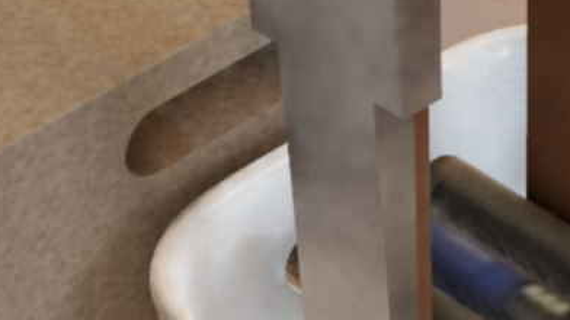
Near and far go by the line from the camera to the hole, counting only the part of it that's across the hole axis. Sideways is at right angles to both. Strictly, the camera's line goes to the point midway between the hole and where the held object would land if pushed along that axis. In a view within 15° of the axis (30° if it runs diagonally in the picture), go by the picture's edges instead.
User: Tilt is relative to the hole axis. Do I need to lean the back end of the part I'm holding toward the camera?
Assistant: No.

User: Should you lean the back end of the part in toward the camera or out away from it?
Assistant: away

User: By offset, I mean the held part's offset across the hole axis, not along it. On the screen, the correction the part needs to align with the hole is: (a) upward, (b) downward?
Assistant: (a) upward

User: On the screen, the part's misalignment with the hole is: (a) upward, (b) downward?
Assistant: (b) downward

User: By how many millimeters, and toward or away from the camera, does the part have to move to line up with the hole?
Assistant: 10 mm toward the camera.
